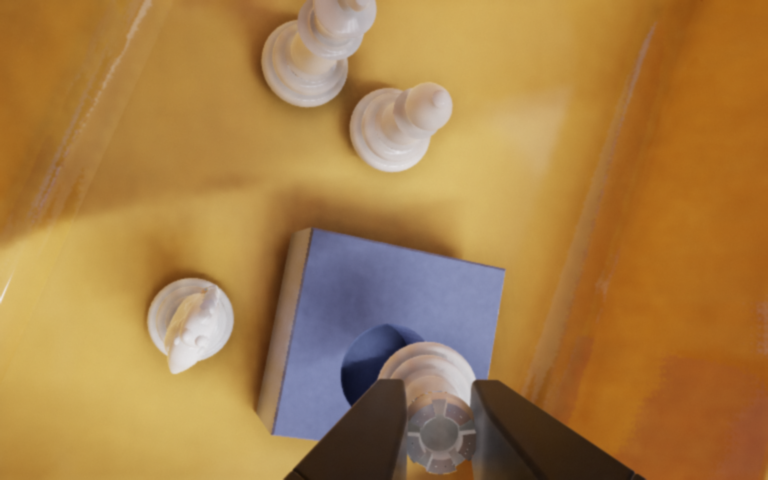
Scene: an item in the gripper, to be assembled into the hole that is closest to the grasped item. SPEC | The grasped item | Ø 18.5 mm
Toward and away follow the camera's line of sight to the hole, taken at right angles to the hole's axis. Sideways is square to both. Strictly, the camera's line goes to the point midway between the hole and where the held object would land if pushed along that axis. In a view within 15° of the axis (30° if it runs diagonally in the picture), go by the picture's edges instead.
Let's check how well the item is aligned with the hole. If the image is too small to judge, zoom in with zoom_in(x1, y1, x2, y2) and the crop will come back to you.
zoom_in(280, 200, 560, 480)
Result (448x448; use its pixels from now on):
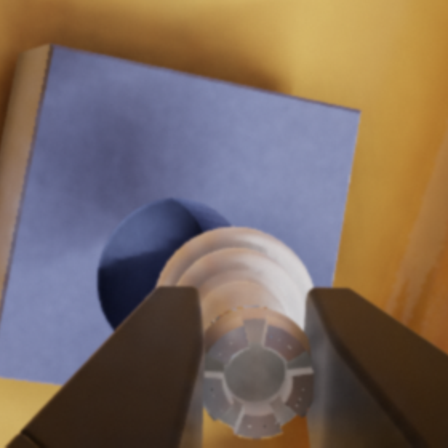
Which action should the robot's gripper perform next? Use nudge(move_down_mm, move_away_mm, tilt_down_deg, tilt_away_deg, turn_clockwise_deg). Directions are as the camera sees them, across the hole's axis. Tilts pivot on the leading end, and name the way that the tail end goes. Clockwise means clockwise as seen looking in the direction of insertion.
nudge(-0.1, -0.4, -11, 13, 0)
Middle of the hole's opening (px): [174, 277]
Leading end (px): [233, 304]
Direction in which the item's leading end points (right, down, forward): [-0.02, -0.03, 1.00]
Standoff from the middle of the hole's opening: 21.1 mm
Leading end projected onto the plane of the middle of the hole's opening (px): [176, 279]
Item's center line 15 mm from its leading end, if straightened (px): [286, 327]
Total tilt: 17°
